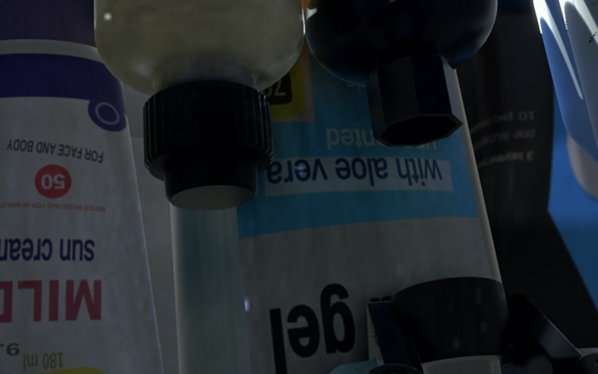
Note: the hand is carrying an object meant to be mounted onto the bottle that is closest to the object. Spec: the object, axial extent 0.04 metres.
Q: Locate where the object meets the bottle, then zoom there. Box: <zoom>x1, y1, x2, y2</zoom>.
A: <zoom>228, 0, 598, 370</zoom>
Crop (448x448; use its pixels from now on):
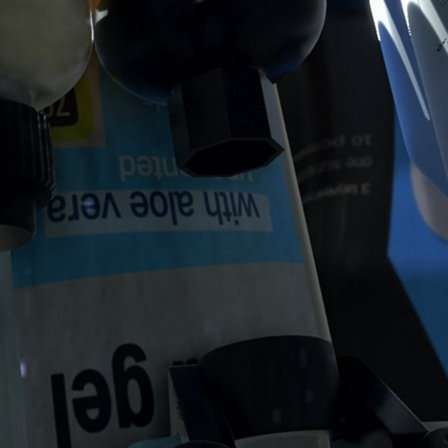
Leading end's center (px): (263, 352)
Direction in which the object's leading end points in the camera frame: [-0.08, -0.91, 0.40]
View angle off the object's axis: 76°
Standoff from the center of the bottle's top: 3.6 cm
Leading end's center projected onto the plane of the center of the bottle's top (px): (234, 180)
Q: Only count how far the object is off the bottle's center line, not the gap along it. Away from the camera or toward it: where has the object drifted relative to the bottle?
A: Away from it
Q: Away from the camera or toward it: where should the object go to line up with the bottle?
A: Toward it
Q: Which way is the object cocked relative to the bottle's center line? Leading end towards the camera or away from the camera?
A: Away
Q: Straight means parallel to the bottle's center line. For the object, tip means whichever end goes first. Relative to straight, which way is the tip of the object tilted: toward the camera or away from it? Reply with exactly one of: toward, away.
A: away
